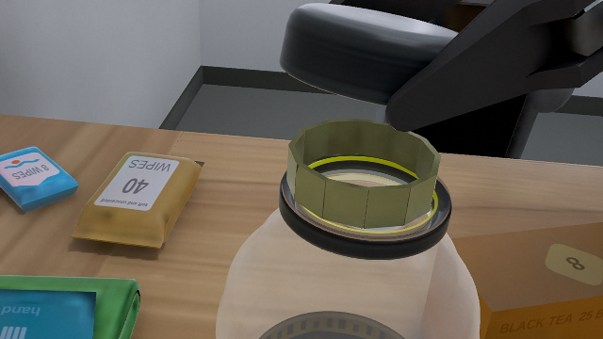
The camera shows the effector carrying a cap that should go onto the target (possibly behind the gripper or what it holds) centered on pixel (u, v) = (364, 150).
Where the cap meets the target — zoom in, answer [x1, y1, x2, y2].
[200, 0, 520, 320]
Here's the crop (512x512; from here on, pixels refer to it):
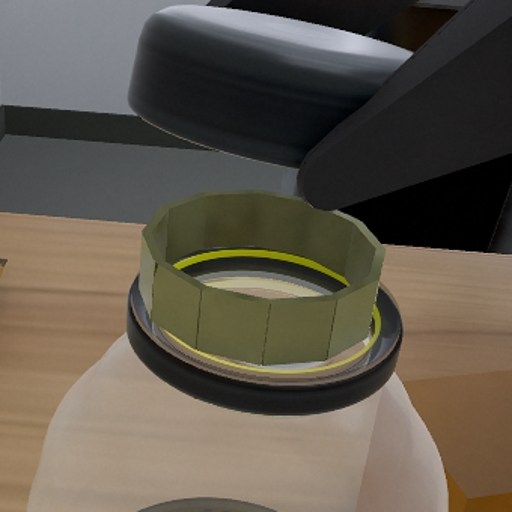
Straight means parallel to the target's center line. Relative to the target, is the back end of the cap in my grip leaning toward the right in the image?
Yes
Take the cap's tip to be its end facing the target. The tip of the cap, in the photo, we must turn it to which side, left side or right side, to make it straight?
right
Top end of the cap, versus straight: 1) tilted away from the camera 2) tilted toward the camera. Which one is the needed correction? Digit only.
2
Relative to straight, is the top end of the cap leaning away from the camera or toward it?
It leans 9 degrees away from the camera.
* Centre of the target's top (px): x=263, y=240
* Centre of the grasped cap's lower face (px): x=274, y=129
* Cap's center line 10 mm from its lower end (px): x=291, y=56
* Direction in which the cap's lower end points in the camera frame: [-0.18, 0.91, 0.36]
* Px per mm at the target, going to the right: 6.9
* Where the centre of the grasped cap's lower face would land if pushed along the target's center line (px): x=260, y=240
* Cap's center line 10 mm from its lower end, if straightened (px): x=283, y=57
